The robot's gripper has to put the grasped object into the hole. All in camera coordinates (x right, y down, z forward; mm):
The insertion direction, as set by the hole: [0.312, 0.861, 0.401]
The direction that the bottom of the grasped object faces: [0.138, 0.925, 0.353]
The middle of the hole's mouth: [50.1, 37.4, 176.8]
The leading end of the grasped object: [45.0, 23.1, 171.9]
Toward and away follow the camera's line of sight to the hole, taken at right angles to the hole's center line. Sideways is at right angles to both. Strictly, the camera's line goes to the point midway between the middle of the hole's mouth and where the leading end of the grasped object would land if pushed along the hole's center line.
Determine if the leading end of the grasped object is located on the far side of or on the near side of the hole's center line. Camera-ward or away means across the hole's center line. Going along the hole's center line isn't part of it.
far side
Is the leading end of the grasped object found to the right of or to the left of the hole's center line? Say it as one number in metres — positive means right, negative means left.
-0.0003
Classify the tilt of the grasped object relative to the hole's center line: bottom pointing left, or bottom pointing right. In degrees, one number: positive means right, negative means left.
-9.8
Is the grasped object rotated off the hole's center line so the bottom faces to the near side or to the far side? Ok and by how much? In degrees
near side, 5.1°
